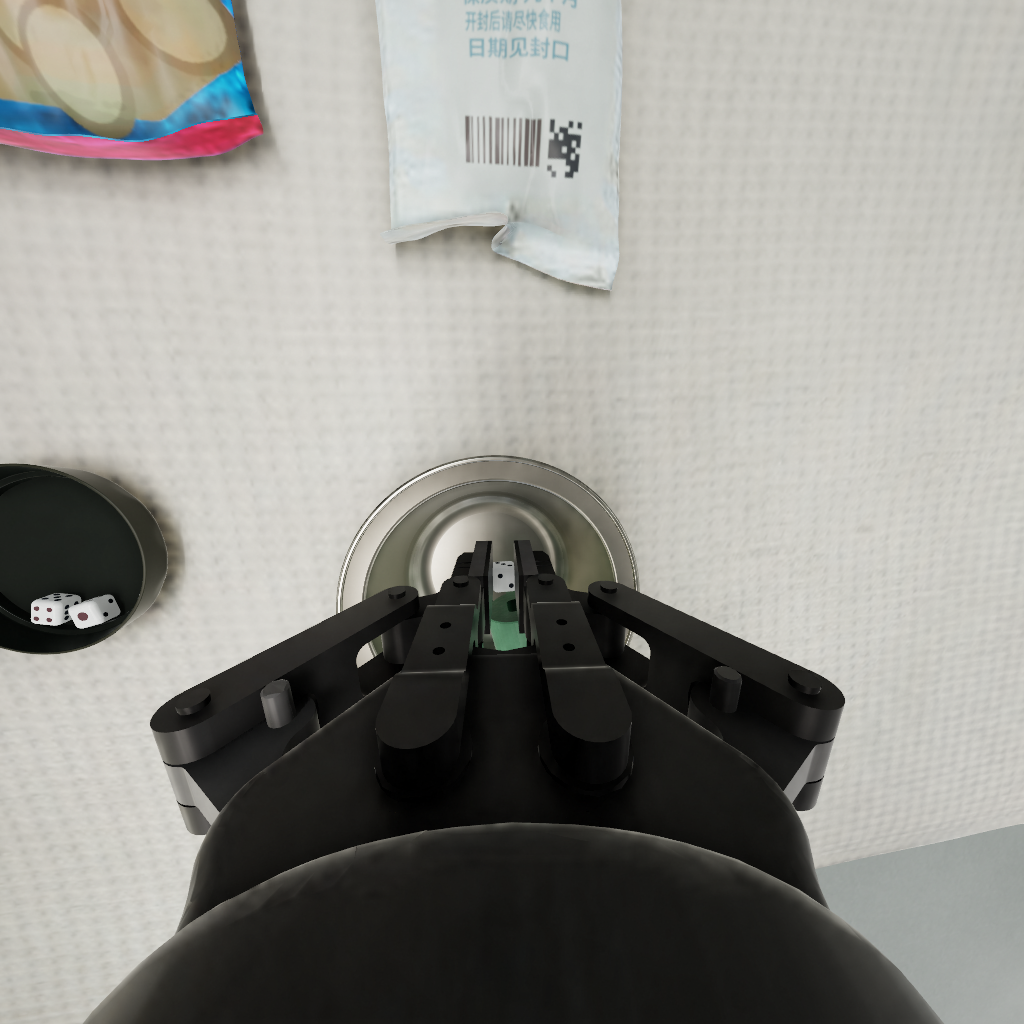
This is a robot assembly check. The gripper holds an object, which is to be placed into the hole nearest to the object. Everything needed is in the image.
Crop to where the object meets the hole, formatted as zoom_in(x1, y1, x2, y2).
zoom_in(450, 540, 550, 640)
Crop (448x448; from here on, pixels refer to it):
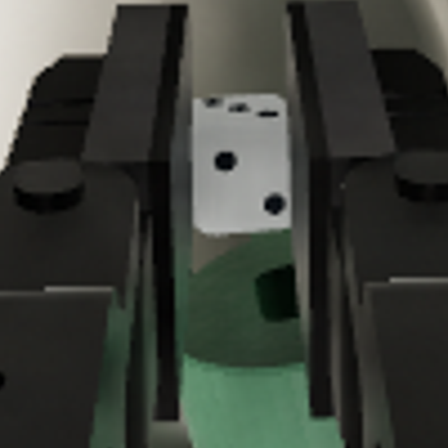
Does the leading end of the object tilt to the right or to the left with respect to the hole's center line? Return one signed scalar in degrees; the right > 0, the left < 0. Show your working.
Leading end at [242, 216]
10 mm back along its center line: [240, 120]
If it were straight, that would be at [217, 123]
The difference has a component of 22.8 px to the right
At about 10.22 px/mm, that's 22.8 / 10.22 = 2.2 mm
Its rear end leans asin(2.2 / 10) = 13° that way, so its leading end points to the left
Final answer: -13
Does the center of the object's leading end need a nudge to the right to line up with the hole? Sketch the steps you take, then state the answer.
Leading end at [242, 216], hole at [316, 283]
Gap along the axis ≈ 9.5 mm
Pushed straight in, it lands at [265, 302]
Its miss has a component of 54.5 px to the left
Scale that way ≈ 9.94 px/mm
Offset = 54.5 / 9.94 = 5.5 mm
Final answer: Yes
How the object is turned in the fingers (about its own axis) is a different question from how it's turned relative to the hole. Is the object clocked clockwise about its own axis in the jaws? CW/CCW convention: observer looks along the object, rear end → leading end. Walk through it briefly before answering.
Across its leading end, its midline runs from [187, 221] to [296, 212]
Square in the fingers, that would run from [187, 218] to [297, 215]
So it's rolled about 9° anticlockwise
Final answer: No
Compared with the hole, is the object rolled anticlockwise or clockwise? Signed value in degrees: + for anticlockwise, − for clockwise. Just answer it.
3
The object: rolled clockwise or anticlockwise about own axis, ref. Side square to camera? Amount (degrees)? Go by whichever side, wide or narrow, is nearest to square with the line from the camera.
9° anticlockwise
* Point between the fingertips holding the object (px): [240, 127]
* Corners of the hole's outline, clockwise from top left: [249, 275], [364, 242], [387, 291], [264, 327]
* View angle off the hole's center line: 65°
